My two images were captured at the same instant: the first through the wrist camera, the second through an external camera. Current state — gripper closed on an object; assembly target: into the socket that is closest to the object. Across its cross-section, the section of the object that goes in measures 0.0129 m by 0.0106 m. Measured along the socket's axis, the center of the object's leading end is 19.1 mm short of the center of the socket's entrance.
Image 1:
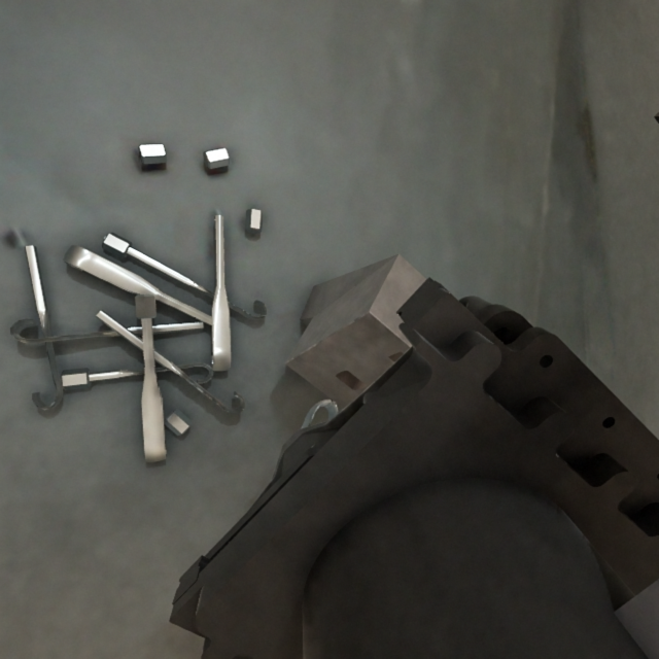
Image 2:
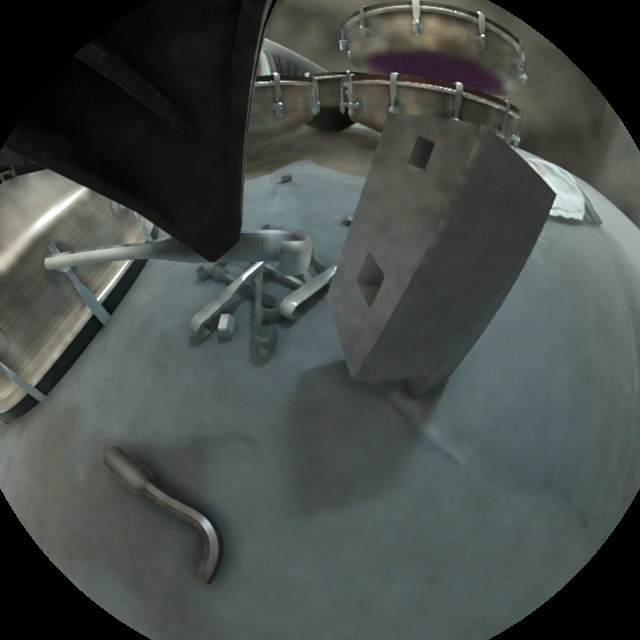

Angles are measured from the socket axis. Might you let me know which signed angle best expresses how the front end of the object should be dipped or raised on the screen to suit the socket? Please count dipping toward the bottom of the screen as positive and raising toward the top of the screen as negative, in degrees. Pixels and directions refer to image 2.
+4°
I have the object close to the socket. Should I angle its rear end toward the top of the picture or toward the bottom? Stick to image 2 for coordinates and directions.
Top
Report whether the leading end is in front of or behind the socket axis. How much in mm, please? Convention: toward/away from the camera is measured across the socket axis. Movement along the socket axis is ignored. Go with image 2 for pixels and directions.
Behind, 3.8 mm
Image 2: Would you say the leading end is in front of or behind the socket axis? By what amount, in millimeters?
Behind, 3.8 mm
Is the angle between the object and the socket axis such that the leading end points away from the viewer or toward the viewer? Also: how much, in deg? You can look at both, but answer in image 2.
0°
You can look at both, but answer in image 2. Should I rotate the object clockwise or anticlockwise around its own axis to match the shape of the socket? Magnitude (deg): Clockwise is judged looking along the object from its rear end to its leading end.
Clockwise, 9°
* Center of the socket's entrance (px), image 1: (350, 380)
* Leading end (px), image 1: (329, 402)
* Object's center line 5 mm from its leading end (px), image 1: (325, 411)
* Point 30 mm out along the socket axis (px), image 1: (326, 428)
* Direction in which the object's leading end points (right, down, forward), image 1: [0.43, -0.75, 0.50]
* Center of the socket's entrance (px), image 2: (369, 279)
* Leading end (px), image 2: (310, 253)
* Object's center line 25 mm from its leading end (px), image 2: (226, 252)
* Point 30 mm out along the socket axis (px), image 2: (273, 269)
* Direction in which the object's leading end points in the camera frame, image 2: [0.96, -0.02, 0.28]
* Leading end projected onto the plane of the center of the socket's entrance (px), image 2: (366, 261)
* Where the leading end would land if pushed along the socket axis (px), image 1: (344, 372)
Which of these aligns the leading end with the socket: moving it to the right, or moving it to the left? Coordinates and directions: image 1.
Right
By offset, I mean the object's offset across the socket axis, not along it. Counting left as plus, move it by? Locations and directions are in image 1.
-4.6 mm
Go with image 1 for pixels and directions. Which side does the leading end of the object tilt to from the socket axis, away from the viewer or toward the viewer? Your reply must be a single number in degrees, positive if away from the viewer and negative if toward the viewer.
-4
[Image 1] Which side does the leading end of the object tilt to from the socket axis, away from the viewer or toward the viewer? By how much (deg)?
Toward, 4°
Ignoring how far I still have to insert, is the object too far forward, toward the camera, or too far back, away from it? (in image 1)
It's too far forward.
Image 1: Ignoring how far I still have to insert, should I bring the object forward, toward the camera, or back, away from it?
I should bring it back.
